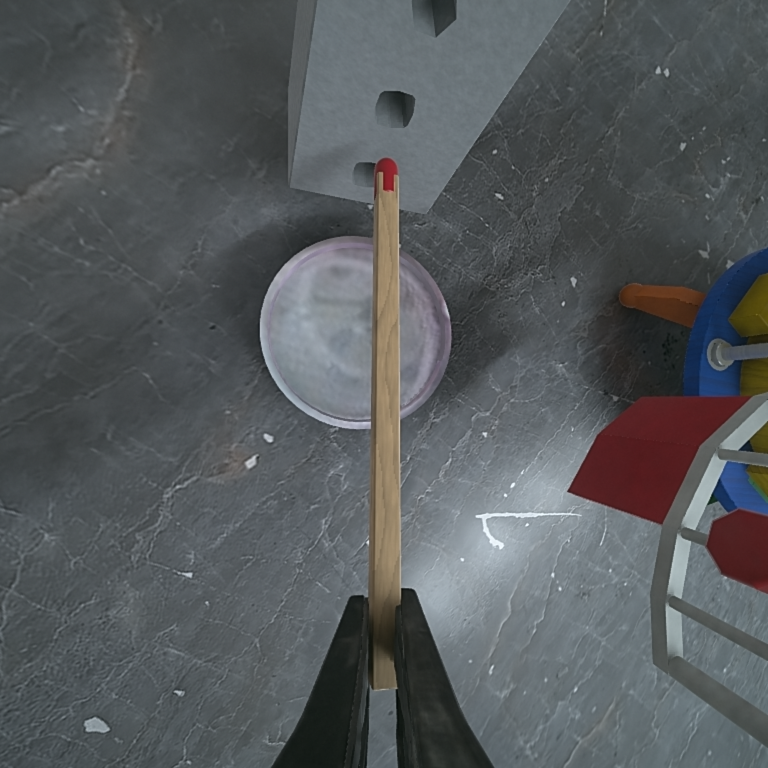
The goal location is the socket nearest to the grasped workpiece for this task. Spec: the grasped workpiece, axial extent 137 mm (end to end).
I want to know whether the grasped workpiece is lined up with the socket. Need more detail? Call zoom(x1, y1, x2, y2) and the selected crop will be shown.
zoom(310, 40, 520, 250)
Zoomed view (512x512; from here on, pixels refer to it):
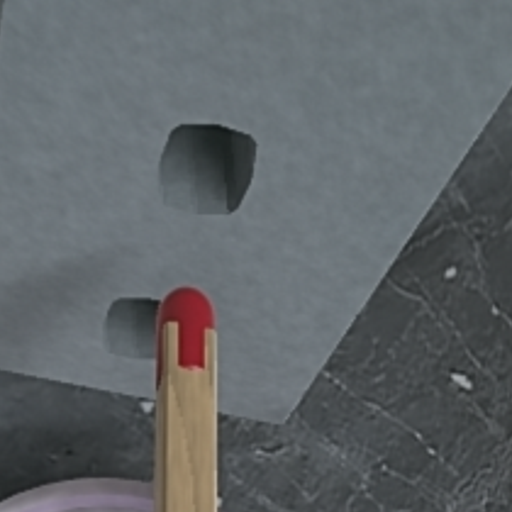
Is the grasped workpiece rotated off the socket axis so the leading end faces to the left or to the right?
Right
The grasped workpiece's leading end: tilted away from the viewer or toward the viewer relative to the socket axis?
Away
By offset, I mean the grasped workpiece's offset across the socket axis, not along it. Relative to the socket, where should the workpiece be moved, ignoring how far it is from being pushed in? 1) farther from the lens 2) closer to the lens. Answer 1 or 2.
2
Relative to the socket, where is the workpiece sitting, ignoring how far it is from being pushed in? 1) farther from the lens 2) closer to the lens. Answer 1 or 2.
1
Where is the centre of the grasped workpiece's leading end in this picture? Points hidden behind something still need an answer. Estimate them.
(185, 296)
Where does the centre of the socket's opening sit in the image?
(205, 171)
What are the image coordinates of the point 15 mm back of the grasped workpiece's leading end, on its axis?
(185, 396)
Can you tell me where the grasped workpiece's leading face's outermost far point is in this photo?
(187, 315)
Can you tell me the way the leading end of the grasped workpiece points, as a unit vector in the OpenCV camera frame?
[0.01, -0.97, 0.26]
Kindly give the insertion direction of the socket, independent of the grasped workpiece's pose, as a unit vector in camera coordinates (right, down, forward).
[-0.06, -0.97, 0.23]
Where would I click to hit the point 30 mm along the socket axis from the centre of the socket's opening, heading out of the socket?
(221, 369)
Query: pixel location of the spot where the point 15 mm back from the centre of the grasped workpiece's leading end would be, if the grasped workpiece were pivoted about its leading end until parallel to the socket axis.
(193, 398)
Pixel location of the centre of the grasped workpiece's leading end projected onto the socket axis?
(215, 288)
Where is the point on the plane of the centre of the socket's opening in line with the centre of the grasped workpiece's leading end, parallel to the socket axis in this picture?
(177, 180)
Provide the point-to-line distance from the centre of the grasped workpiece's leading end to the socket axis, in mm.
3.8
